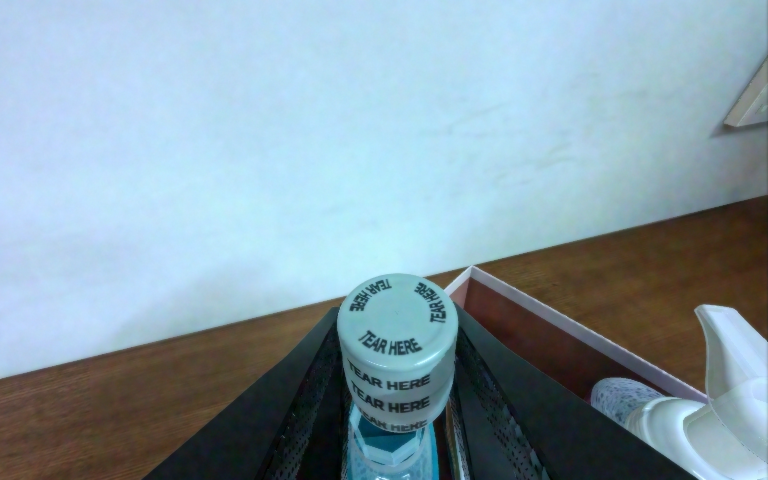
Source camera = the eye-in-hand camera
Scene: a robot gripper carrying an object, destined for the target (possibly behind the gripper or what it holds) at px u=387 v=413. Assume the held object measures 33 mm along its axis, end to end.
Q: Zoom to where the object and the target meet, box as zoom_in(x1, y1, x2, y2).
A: zoom_in(270, 230, 520, 480)
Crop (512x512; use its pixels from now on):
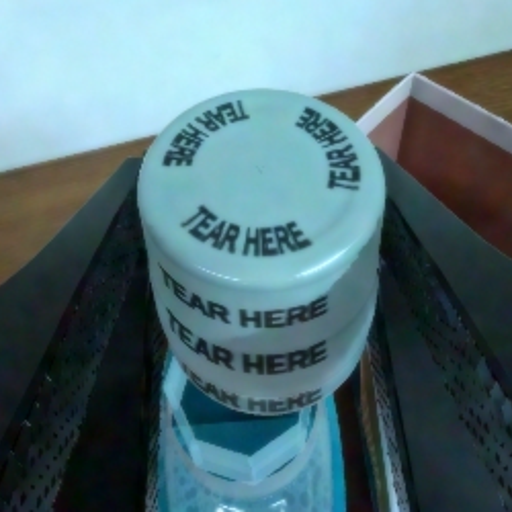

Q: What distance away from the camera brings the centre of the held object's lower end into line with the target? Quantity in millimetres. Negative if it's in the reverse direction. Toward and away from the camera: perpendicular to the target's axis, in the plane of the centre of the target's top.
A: -3

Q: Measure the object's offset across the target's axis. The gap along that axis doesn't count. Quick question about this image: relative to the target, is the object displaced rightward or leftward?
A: It's displaced rightward.

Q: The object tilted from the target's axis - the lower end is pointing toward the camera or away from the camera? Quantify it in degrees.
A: toward, 4°

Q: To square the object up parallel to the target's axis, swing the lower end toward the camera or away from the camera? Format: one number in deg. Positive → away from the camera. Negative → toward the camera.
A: +4
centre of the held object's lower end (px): [265, 304]
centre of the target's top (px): [240, 374]
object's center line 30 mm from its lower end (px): [260, 180]
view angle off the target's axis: 19°
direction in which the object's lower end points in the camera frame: [0.06, 0.81, 0.59]
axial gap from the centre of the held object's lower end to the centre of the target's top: 18 mm
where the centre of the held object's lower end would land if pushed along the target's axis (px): [267, 352]
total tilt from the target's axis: 4°
